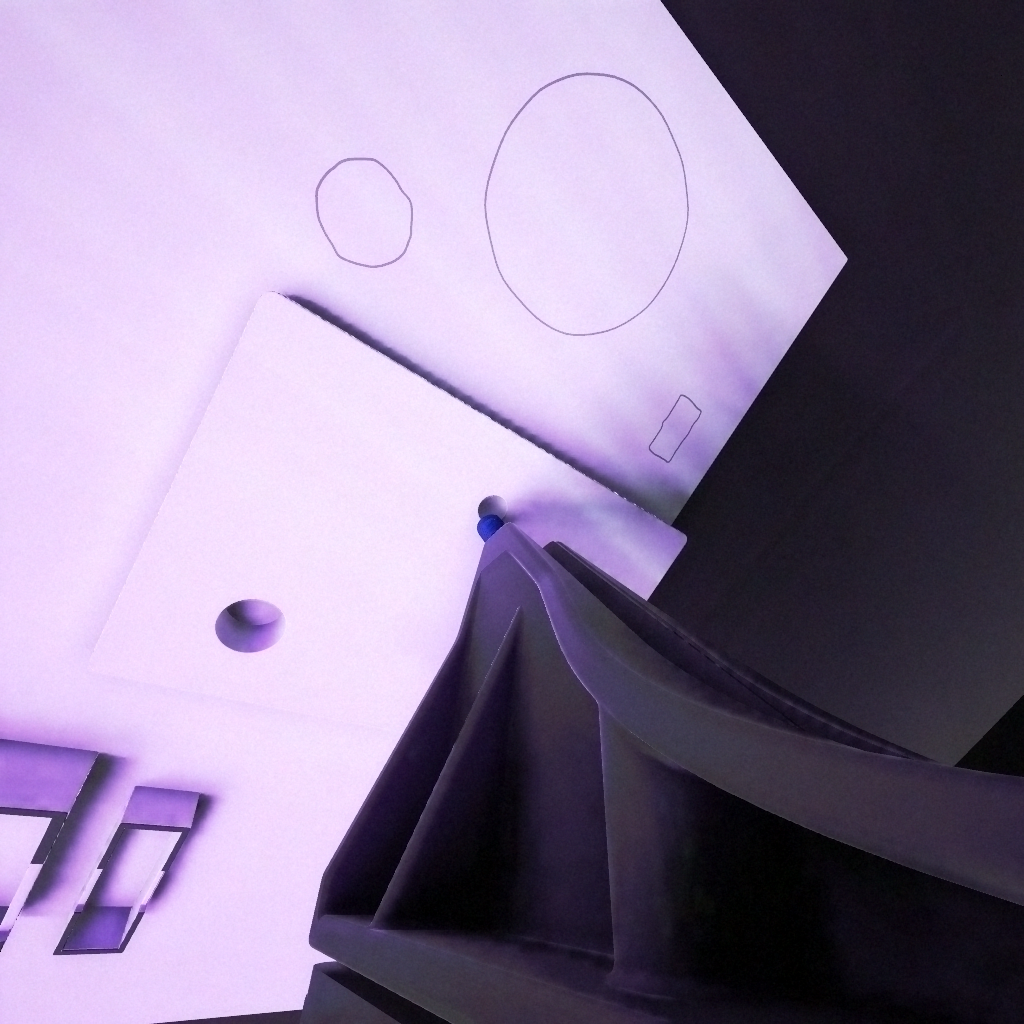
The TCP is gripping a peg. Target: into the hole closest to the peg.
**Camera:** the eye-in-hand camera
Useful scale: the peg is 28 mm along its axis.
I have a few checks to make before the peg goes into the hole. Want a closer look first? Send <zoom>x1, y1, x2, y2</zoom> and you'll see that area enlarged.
<zoom>430, 480, 530, 580</zoom>
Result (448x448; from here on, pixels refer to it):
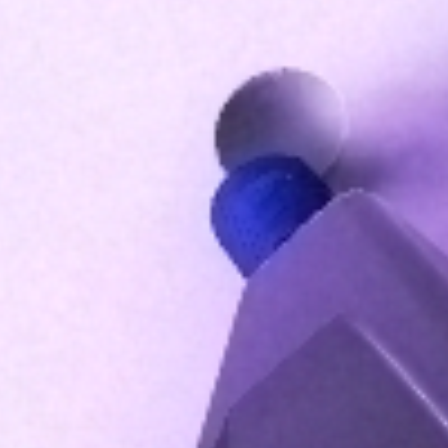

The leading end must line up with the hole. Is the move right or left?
Right

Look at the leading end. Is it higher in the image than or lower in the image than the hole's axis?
Lower

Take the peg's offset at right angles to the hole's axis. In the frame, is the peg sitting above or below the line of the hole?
Below
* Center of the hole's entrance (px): (281, 132)
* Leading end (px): (265, 205)
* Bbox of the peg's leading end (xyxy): [207, 150, 322, 259]
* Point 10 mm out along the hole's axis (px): (329, 189)
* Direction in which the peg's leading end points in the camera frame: [-0.35, -0.37, 0.86]
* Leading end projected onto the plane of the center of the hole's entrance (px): (253, 189)
